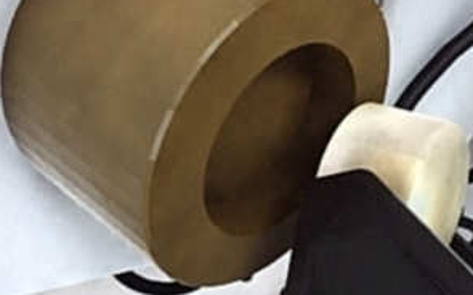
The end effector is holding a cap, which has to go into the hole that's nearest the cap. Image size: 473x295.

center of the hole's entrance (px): x=286, y=143
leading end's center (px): x=353, y=183
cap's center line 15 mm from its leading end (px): x=428, y=205
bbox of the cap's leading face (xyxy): [308, 102, 390, 263]
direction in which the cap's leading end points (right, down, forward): [-0.88, -0.26, 0.41]
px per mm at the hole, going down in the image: 6.2
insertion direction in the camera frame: [-0.77, -0.48, 0.42]
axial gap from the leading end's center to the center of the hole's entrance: 0.0054 m
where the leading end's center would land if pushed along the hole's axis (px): x=330, y=169
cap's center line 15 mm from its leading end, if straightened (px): x=419, y=225

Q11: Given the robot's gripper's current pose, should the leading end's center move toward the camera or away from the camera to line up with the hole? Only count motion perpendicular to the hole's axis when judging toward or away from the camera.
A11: toward

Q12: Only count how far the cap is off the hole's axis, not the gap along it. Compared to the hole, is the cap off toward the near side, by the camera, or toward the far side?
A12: Toward the far side, 18.0 mm.
